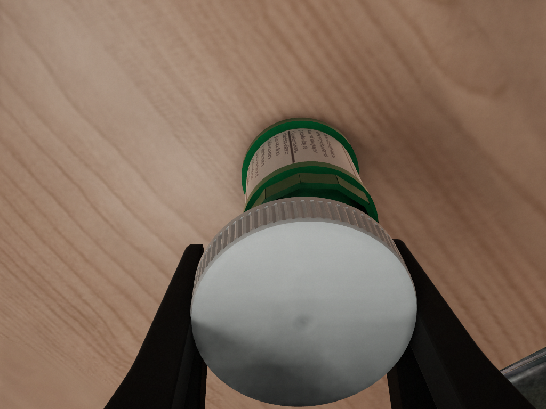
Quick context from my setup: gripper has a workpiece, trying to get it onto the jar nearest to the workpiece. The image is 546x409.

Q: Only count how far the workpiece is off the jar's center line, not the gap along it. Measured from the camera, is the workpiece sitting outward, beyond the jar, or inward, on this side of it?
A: Inward
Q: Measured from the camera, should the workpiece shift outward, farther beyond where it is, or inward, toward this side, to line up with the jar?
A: Outward
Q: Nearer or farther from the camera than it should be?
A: nearer
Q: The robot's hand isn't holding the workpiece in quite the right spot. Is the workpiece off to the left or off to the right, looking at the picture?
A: It's off to the left.
